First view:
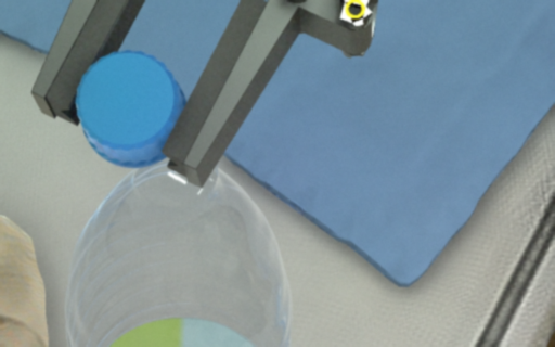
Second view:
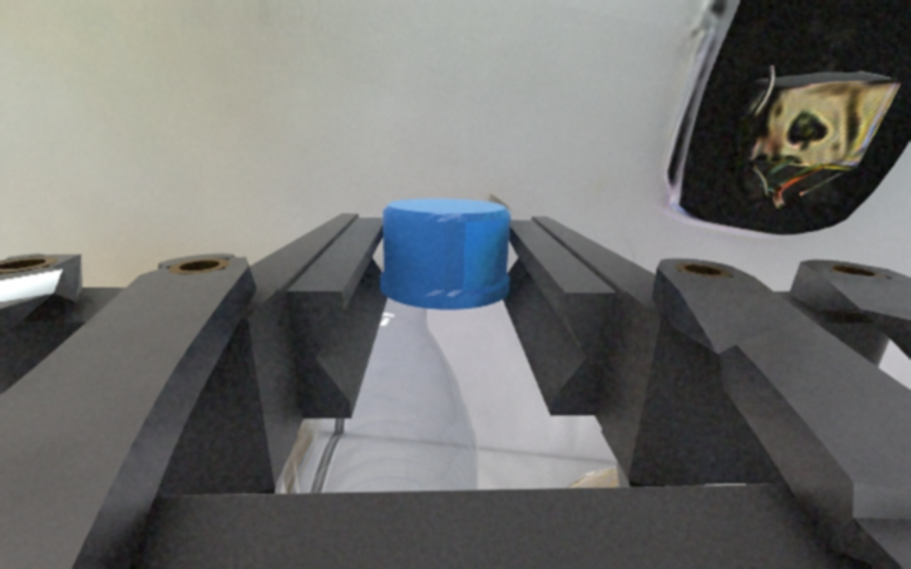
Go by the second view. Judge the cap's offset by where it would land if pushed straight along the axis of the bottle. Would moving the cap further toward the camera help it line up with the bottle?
No

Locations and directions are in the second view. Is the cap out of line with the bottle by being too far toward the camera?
Yes

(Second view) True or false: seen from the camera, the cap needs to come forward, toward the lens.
False

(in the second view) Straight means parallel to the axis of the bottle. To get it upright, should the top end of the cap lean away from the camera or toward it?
toward

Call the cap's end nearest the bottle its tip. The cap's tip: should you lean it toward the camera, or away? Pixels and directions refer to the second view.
away

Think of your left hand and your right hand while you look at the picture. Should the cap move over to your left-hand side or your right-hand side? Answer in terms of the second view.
It should move over to the left-hand side.

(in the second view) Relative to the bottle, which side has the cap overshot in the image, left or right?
Right

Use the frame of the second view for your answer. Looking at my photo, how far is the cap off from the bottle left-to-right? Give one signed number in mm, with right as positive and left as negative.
+17.0 mm

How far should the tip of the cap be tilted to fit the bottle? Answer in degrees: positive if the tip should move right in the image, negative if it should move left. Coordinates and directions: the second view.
-2°
